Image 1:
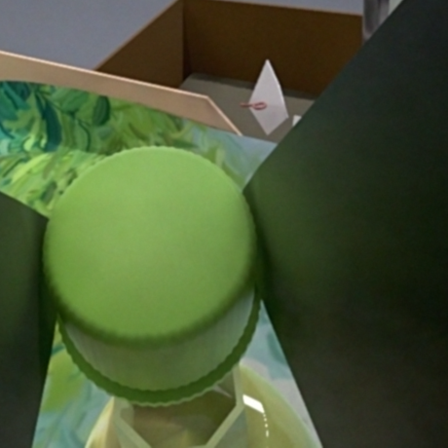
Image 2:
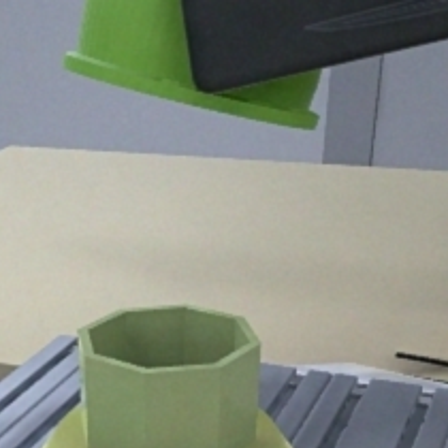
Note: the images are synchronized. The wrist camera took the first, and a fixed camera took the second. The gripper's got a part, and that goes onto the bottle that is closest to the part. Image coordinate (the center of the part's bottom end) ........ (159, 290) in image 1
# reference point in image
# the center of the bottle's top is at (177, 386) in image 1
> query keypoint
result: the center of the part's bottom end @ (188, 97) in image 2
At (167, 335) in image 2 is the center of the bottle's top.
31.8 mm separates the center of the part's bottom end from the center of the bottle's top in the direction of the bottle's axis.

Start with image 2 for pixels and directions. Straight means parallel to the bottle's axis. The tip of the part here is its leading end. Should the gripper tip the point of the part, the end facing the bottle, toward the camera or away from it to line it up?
Away from it
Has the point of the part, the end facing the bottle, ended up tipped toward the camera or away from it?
Toward the camera
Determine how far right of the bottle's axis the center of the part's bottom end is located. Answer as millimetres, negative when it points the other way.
2.5
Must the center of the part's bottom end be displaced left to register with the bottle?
Yes
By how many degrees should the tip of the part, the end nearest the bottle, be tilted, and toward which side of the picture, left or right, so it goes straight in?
14° to the right
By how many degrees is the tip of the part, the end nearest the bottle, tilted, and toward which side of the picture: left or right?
14° to the left
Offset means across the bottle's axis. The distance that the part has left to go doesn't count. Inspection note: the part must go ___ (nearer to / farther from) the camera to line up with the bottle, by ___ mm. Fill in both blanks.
Nearer to, 1.0 mm
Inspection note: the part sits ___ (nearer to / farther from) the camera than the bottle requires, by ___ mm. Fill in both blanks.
Farther from, 1.0 mm
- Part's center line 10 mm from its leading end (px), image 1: (154, 262)
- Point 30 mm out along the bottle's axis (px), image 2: (168, 114)
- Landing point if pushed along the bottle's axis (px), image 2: (184, 333)
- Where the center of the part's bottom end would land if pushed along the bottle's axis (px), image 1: (181, 400)
